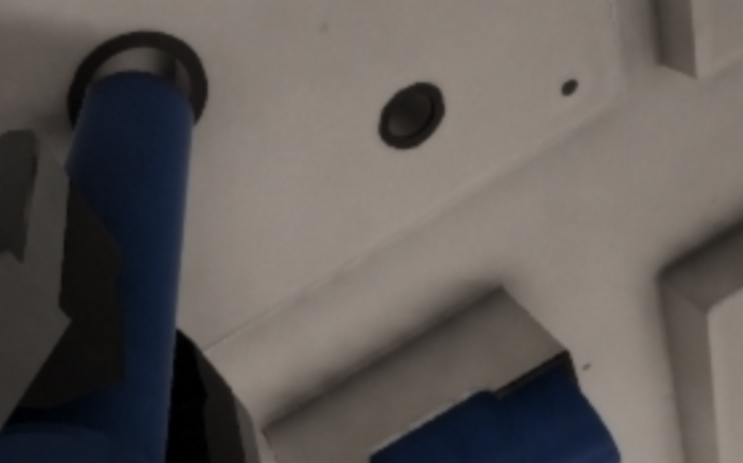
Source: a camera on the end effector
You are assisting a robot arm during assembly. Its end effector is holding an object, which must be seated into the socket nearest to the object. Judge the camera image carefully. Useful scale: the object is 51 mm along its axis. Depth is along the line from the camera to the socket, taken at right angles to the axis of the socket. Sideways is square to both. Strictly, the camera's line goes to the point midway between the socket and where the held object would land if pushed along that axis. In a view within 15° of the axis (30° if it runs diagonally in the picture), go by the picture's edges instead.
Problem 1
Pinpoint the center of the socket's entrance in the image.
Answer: (138, 99)
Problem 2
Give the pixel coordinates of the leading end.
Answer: (137, 115)
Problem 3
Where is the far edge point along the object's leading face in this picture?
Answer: (159, 156)
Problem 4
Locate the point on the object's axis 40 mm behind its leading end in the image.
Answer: (87, 366)
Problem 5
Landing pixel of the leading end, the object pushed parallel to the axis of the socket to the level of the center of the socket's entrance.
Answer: (129, 98)
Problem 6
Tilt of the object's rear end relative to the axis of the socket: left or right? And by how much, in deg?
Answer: left, 22 degrees
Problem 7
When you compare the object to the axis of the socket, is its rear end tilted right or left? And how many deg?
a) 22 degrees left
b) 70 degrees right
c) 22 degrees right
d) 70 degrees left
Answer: a
